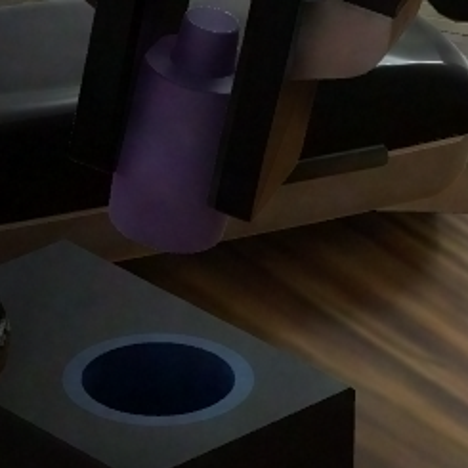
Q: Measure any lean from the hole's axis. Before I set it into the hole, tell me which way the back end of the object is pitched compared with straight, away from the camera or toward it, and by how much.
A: Toward the camera by 3°
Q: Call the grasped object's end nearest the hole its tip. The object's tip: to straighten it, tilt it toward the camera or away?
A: Toward, by 3°.
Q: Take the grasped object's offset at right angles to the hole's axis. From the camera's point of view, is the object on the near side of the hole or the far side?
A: The near side.
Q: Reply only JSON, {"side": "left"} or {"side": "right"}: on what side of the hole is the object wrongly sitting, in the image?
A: {"side": "right"}
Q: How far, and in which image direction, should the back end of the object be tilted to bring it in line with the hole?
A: 11° to the left
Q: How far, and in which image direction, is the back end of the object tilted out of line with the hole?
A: 11° to the right
